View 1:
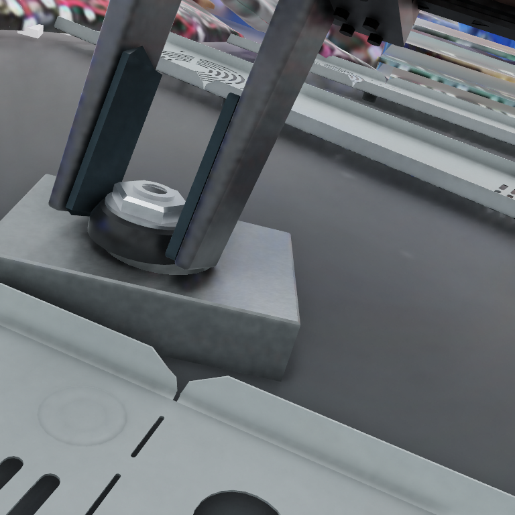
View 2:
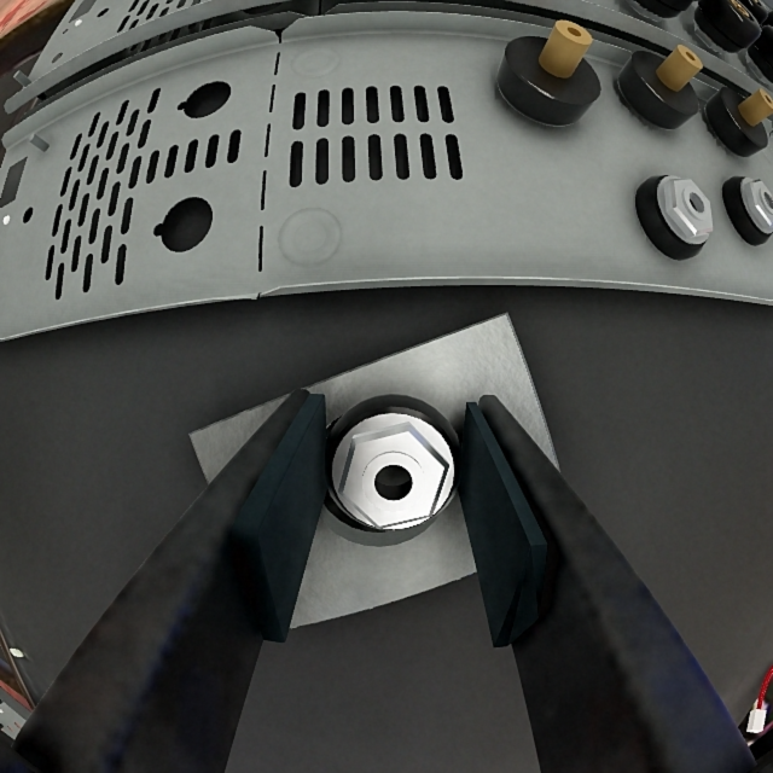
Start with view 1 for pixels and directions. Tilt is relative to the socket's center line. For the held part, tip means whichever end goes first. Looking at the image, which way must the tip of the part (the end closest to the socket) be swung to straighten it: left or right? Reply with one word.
right

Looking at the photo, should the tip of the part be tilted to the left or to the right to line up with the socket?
To the right.

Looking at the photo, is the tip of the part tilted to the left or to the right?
To the left.

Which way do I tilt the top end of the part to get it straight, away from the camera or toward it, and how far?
Toward the camera, 3 degrees

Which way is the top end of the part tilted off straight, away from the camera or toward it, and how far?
Away from the camera, 3 degrees

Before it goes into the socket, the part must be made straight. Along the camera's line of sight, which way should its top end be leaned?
Toward the camera

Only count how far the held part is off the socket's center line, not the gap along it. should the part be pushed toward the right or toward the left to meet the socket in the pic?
toward the right

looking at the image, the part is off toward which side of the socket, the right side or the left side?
the left side

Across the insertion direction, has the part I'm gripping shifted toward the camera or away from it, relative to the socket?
It has shifted toward the camera.
